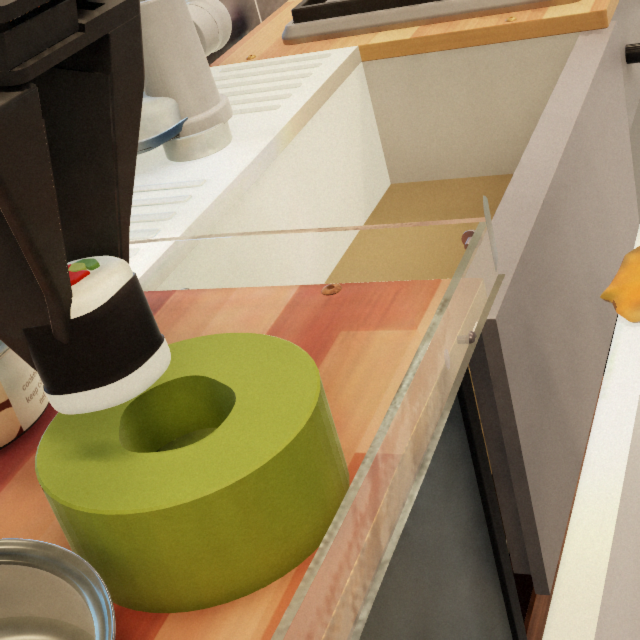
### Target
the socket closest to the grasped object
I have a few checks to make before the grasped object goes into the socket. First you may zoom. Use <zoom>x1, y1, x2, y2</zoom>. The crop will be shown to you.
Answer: <zoom>0, 210, 340, 550</zoom>
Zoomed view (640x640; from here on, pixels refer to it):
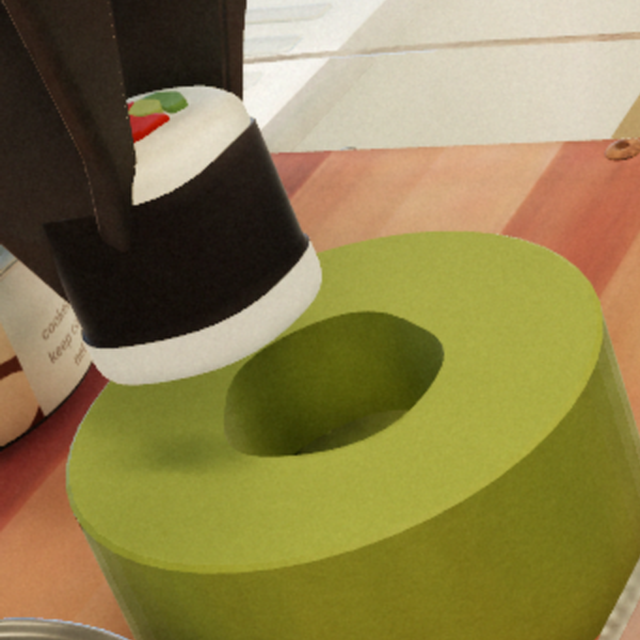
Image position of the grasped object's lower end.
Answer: (215, 321)
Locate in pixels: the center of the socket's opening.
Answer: (332, 380)
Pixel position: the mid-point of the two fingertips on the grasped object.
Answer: (155, 262)
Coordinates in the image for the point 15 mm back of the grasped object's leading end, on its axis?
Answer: (174, 229)
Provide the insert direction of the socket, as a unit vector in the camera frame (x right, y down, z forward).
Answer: [0.25, 0.84, 0.48]
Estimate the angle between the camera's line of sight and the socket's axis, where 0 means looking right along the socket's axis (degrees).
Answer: 59
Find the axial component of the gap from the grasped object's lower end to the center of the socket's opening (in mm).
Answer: 20.0
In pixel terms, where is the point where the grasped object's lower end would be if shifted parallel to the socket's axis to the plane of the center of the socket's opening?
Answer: (262, 434)
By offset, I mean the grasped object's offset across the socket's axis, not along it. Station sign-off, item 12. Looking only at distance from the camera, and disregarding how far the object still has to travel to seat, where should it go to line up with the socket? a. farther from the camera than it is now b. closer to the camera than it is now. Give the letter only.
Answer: a
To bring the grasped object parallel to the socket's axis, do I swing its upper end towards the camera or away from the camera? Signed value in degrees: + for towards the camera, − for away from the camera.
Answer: 5
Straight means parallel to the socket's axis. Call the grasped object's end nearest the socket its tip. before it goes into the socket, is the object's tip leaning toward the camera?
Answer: yes
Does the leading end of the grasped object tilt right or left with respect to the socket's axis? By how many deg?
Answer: 1° right
